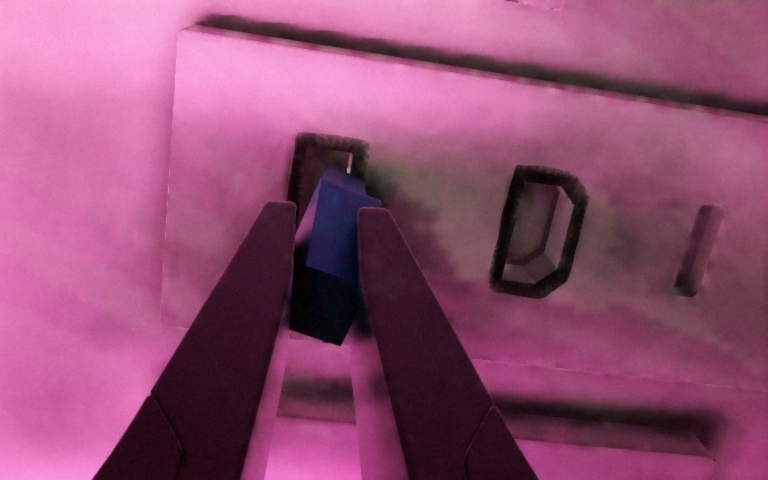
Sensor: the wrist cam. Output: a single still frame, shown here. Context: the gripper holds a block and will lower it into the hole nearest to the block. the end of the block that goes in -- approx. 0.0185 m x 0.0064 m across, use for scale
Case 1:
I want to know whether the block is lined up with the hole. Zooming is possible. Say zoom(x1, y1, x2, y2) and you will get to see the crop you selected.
zoom(200, 90, 460, 350)
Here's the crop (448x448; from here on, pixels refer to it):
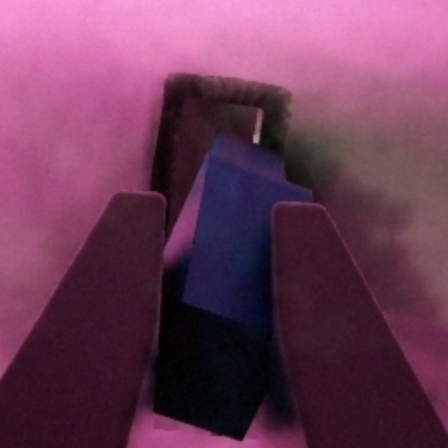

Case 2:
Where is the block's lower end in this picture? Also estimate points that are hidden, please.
[212, 225]

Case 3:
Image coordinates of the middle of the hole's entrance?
[210, 201]

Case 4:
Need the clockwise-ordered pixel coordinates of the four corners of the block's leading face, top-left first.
[217, 128], [282, 153], [206, 316], [144, 294]

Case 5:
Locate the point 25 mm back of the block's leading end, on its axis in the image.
[212, 363]

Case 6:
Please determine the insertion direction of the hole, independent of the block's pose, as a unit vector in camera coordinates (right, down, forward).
[-0.07, -0.35, 0.93]

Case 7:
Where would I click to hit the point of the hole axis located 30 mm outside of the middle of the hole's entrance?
[208, 330]

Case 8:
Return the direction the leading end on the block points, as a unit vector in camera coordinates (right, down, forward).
[-0.08, -0.44, 0.89]

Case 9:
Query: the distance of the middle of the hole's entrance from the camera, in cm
11.9 cm

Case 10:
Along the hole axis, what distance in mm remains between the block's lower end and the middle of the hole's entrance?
1.8 mm

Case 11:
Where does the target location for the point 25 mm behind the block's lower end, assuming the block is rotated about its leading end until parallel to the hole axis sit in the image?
[210, 335]

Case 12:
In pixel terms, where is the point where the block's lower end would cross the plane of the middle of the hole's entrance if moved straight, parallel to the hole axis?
[212, 219]

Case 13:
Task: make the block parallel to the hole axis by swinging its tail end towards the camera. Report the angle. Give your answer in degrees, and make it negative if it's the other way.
6

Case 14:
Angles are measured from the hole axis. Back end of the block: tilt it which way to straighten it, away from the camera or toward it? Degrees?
Toward the camera, 6°

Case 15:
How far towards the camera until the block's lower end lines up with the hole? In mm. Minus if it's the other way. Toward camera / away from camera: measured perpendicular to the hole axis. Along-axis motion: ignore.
1.8

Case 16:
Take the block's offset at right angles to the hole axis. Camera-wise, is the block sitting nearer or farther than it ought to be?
farther

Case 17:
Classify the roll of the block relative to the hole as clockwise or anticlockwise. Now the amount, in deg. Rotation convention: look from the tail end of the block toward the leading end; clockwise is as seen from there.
clockwise, 15°

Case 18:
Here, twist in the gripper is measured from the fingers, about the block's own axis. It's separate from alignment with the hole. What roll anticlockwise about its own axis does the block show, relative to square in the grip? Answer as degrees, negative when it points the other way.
-19

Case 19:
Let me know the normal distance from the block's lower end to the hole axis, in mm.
1.8 mm
